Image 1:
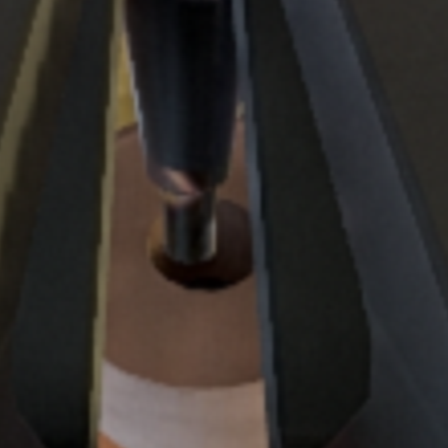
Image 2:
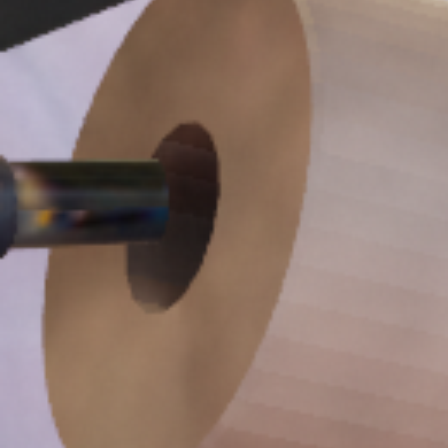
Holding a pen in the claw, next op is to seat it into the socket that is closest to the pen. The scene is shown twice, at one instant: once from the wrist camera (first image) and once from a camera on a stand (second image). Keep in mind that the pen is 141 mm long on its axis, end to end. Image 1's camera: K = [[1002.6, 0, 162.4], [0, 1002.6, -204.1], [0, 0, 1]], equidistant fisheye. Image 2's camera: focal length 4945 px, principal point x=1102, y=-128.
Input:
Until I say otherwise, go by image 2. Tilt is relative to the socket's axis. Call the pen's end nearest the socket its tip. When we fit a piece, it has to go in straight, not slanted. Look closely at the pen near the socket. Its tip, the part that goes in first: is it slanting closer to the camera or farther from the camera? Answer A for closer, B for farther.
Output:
A

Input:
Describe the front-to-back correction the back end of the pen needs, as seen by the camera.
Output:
Leaning toward the camera

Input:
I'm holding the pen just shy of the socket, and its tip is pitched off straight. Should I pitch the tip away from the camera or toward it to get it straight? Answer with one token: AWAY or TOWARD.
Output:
AWAY

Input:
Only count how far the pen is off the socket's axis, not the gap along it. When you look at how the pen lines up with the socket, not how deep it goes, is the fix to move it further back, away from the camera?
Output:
Yes

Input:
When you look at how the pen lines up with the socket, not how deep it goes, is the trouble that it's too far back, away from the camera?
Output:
No

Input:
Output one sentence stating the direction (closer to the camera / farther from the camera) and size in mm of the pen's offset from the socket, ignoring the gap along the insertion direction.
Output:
The pen is 2.6 mm closer to the camera.

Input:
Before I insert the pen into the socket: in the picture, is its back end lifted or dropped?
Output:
Dropped

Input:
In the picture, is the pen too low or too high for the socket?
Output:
It's too high in the picture.

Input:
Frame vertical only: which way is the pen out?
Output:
Toward the top
